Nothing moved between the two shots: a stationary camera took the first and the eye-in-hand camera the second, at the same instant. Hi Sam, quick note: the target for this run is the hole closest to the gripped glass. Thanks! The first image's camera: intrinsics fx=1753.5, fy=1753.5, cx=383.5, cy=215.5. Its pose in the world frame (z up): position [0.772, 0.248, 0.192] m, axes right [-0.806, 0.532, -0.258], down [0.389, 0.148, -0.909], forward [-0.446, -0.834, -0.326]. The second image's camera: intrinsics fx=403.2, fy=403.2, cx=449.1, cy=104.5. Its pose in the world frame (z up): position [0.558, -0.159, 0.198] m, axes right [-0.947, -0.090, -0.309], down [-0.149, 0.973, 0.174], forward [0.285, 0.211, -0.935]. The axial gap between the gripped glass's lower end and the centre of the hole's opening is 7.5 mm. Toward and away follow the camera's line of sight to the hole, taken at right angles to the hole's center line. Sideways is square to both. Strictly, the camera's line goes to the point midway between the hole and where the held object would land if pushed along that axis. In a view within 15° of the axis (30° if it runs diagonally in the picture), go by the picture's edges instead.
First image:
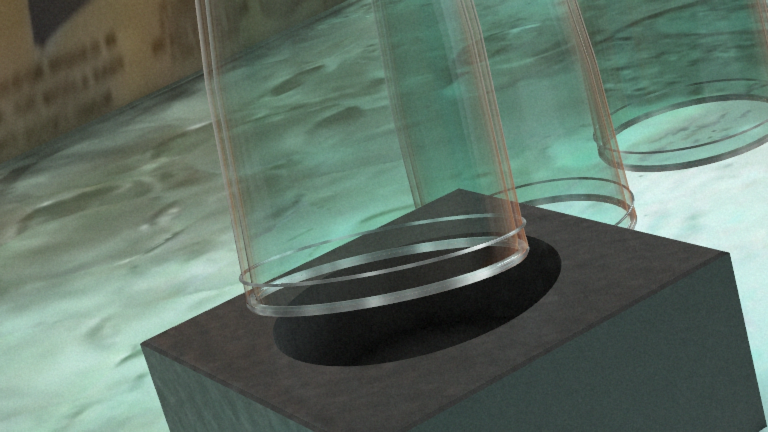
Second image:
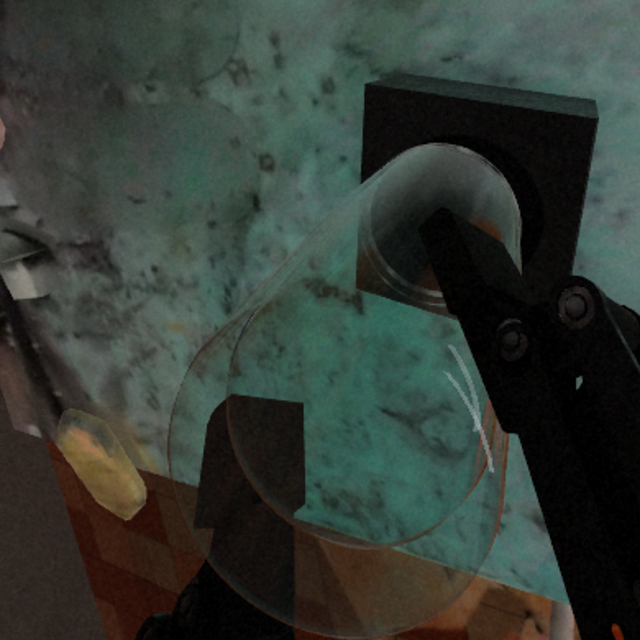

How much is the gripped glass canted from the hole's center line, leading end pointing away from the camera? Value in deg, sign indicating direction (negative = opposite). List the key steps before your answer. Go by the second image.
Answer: Leading end at (440, 220)
50 mm back along its center line: (414, 277)
If it were straight, that would be at (385, 293)
The difference has a component of 27.7 px towards the camera
At about 2.74 px/mm, that's 27.7 / 2.74 = 10.1 mm
Its rear end leans asin(10.1 / 50) = 12° that way, so its leading end points away from the camera
=> +12
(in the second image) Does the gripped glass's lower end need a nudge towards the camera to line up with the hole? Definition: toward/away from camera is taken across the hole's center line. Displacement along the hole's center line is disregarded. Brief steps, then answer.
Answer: The second image: leading end at (440, 220), hole at (461, 211)
The first image: leading end at (388, 278), hole at (415, 294)
Let g be the gap along the axis, d the offset away from the second image's camera, and s the offset to the right in the second image
s ≈ -5.1 mm
In the second image it looks 7.8 mm out along the axis: 0.5 g + 0.87 d + 0.02 s = 7.8
In the first image it looks 5.1 mm out along the axis: 0.93 g - 0.37 d + 0.01 s = 5.1
Solving: g = 7.4 mm, d = 4.8 mm
=> yes
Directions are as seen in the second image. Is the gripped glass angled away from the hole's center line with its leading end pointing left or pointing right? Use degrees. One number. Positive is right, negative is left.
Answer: -5
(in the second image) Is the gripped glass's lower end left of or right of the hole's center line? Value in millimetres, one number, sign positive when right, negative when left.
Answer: -5.1
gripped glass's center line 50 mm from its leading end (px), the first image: (343, 59)
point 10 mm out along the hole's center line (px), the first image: (404, 255)
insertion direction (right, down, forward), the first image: [0.26, 0.91, 0.33]
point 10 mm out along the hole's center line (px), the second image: (454, 222)
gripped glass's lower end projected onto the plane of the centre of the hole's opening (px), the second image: (446, 212)
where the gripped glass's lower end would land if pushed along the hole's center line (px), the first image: (396, 308)
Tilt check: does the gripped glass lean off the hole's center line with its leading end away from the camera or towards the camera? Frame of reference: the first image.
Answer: towards
